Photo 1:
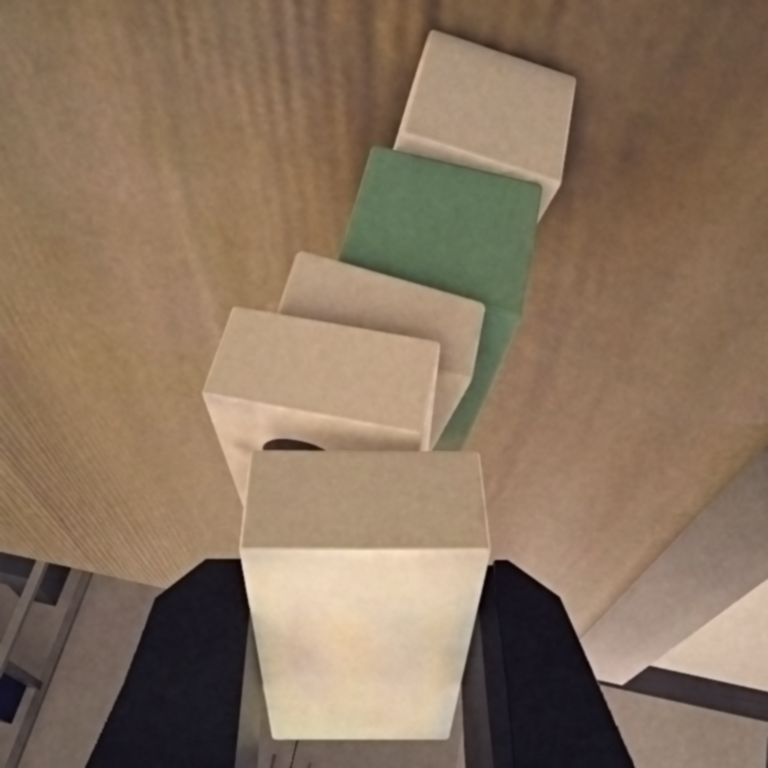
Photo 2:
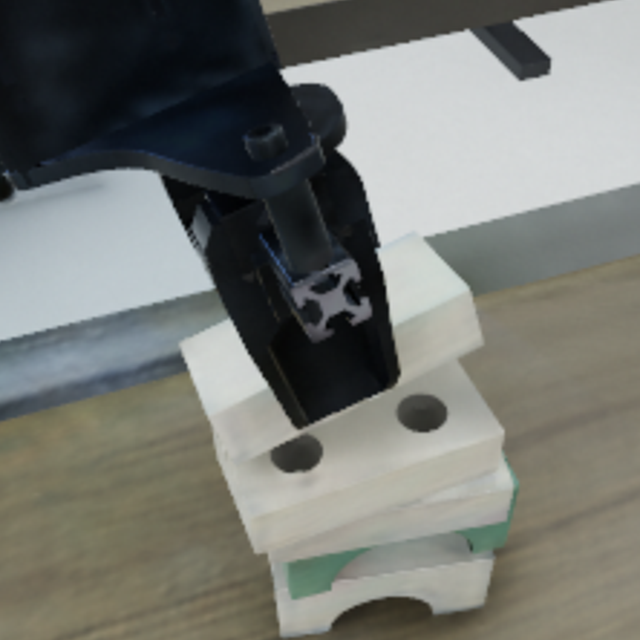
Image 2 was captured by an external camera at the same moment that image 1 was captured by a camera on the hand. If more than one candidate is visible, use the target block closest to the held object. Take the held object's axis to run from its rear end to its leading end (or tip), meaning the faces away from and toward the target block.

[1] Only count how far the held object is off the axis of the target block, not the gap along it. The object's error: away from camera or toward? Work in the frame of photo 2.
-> Away from the camera.
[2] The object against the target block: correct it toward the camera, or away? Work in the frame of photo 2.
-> toward the camera
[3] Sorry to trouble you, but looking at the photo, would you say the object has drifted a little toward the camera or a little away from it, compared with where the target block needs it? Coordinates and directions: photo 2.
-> away
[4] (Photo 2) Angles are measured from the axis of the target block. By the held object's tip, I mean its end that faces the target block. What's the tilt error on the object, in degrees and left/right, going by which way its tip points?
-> 16° right
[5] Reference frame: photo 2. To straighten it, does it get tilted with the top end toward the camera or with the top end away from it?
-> Top toward
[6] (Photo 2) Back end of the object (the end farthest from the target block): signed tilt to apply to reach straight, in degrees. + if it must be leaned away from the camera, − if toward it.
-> -7°
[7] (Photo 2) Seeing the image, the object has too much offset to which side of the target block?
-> The left
